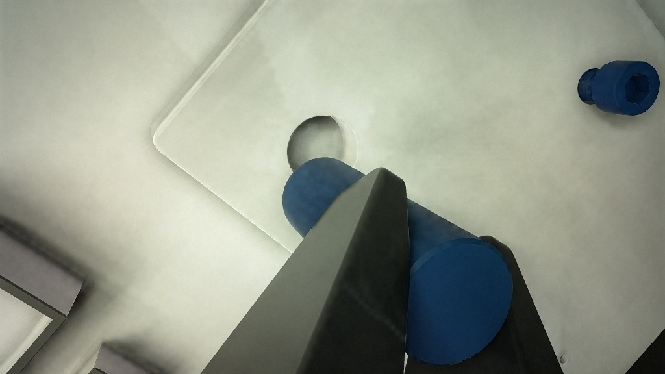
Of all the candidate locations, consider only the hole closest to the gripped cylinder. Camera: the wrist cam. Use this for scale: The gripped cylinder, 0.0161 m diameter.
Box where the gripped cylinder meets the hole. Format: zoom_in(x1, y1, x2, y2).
zoom_in(160, 10, 510, 360)
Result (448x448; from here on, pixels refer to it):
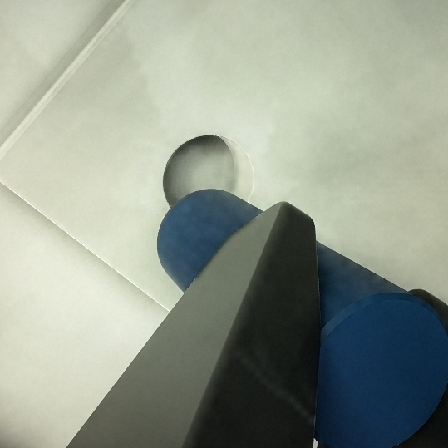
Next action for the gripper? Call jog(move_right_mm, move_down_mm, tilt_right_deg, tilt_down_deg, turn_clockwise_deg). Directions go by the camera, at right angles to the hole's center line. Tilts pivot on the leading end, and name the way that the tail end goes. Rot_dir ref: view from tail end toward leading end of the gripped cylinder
jog(5.3, -5.2, -6, -1, 0)
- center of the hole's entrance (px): (209, 181)
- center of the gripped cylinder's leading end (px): (206, 239)
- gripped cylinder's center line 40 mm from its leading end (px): (332, 339)
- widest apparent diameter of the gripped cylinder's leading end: 105 px
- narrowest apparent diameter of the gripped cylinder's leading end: 95 px
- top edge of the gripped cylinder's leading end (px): (206, 188)
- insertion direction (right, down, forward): [-0.24, -0.23, 0.94]
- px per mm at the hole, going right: 5.3
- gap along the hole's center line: 21.7 mm
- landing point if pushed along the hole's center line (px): (181, 210)
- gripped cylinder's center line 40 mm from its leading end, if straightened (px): (293, 337)
